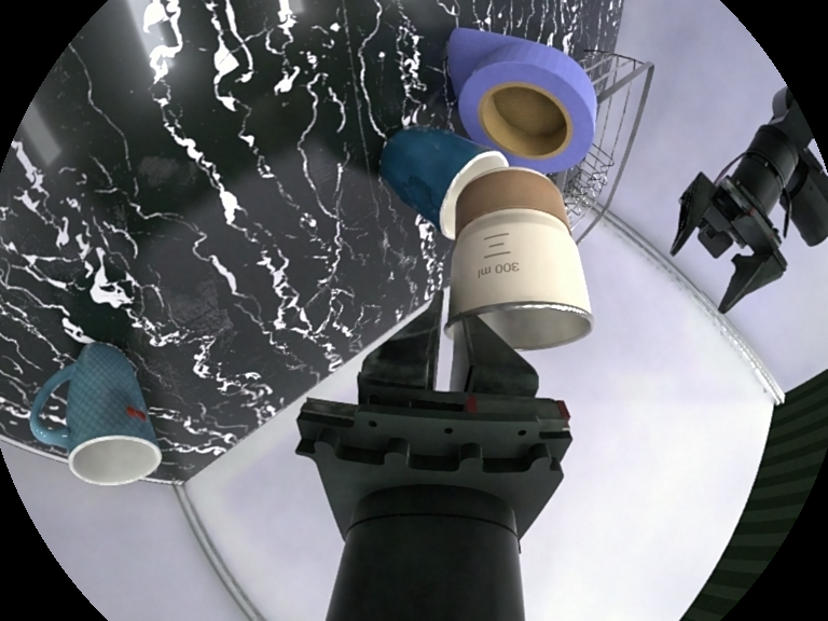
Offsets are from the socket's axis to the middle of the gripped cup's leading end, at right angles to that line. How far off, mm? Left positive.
-9.4 mm
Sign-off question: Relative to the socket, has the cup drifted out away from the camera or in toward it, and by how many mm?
In toward the camera, 3.9 mm
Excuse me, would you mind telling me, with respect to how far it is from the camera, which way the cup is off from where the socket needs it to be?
Too near the camera
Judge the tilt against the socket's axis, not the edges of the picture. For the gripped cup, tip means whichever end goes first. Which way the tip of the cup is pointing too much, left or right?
It points too much to the left.
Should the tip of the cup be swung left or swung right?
It should be swung right.
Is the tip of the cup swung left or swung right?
It's swung left.
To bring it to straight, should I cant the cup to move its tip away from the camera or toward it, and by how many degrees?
Tip toward the camera, 6.7°
